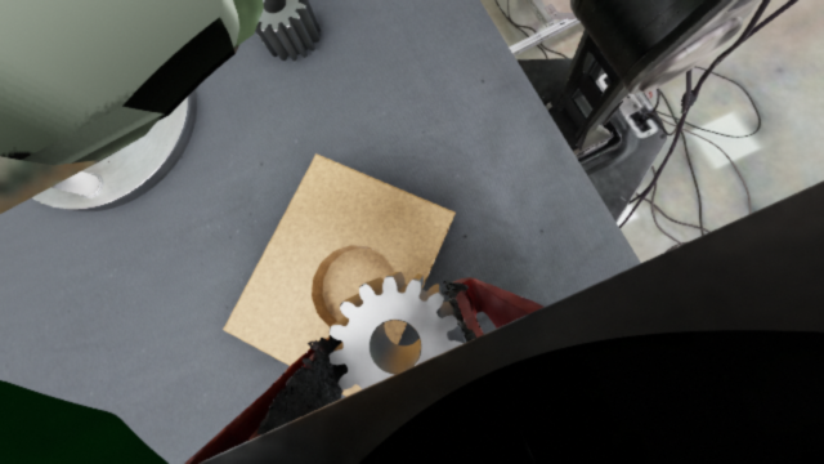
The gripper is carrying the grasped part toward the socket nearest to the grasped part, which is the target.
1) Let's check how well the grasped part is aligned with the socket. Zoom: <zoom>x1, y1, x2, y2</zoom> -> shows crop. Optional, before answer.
<zoom>290, 144, 610, 464</zoom>
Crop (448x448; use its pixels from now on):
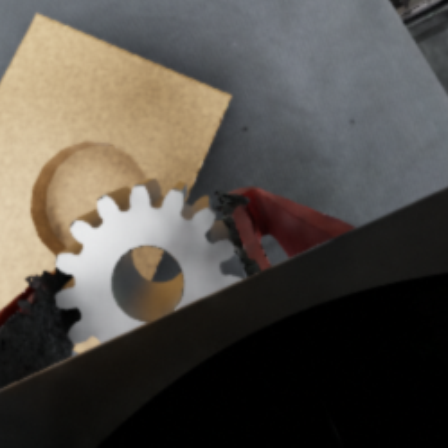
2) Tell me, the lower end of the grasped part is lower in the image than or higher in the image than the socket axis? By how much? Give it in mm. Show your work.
Leading end at [159, 253], socket at [90, 202]
Gap along the axis ≈ 32.1 mm
Pushed straight in, it lands at [167, 238]
Its miss has a component of 36.0 px down in the image
Scale that way ≈ 2.79 px/mm
Offset = 36.0 / 2.79 = 12.9 mm
Answer: lower, 12.9 mm
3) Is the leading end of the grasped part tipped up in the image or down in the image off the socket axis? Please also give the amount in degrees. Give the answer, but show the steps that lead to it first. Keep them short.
Leading end at [159, 253]
20 mm back along its center line: [150, 275]
If it were straight, that would be at [151, 269]
The difference has a component of 6.8 px down in the image
At about 4.59 px/mm, that's 6.8 / 4.59 = 1.5 mm
Its rear end leans asin(1.5 / 20) = 4° that way, so its leading end points up in the image
Answer: up, 4 degrees
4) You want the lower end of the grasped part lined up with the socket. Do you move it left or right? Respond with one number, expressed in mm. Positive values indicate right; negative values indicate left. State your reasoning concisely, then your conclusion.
Leading end at [159, 253], socket at [90, 202]
Gap along the axis ≈ 32.1 mm
Pushed straight in, it lands at [167, 238]
Its miss has a component of 77.9 px right
Scale that way ≈ 2.67 px/mm
Offset = 77.9 / 2.67 = 29.2 mm
Answer: -29.2
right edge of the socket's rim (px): [150, 202]
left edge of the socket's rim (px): [30, 201]
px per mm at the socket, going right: 2.6
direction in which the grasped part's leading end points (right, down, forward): [0.07, 0.09, 0.99]
